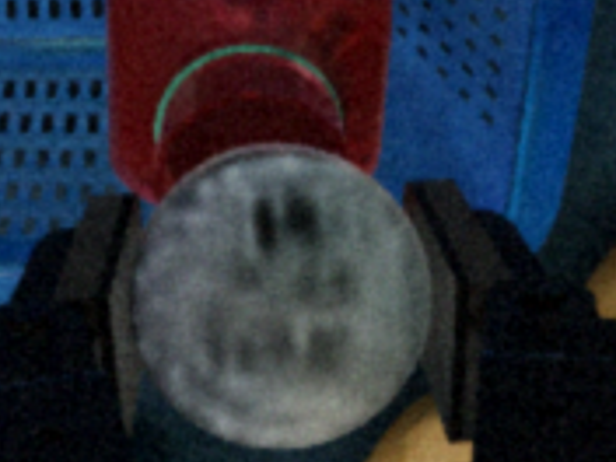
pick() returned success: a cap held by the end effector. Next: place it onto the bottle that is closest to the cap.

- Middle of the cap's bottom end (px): [275, 284]
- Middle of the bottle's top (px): [253, 183]
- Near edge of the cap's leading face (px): [262, 143]
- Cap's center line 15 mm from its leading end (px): [280, 302]
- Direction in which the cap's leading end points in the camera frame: [-0.01, -0.02, 1.00]
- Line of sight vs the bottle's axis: 29°
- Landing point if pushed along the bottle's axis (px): [265, 171]
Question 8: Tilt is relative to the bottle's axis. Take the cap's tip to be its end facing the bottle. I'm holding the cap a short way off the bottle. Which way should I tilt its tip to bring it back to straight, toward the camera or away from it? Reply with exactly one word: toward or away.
toward
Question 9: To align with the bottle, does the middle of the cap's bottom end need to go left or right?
Left
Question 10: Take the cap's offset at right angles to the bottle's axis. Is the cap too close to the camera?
Yes.
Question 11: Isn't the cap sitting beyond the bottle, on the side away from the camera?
No
